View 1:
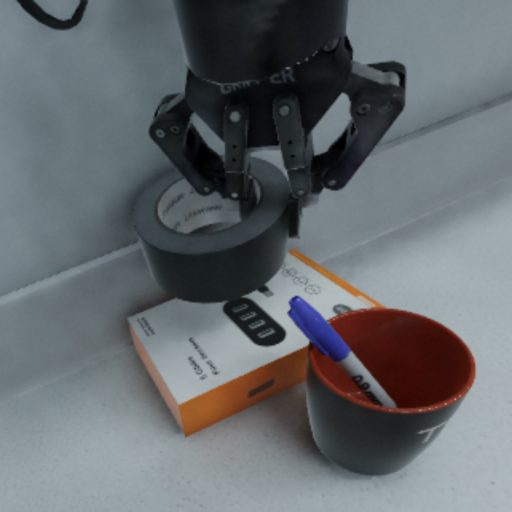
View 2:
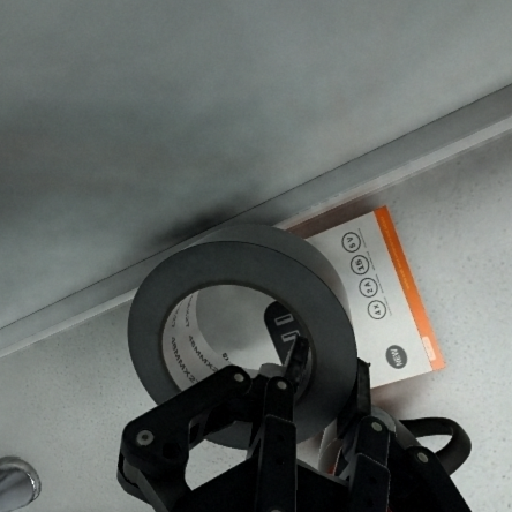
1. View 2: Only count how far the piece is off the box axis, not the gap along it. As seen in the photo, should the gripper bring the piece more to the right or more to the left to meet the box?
It should bring it more to the right.

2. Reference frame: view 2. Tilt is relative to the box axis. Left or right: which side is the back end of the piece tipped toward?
Left

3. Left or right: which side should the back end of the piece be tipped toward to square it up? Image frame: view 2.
Right

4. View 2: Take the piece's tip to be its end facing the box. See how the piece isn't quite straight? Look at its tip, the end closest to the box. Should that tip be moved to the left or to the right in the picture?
Left

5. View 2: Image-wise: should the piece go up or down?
Down

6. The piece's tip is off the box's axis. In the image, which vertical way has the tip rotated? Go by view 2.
Up

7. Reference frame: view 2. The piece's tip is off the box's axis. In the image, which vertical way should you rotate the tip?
Down

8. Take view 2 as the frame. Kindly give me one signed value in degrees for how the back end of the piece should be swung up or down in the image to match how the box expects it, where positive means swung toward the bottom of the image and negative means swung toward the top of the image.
-11°
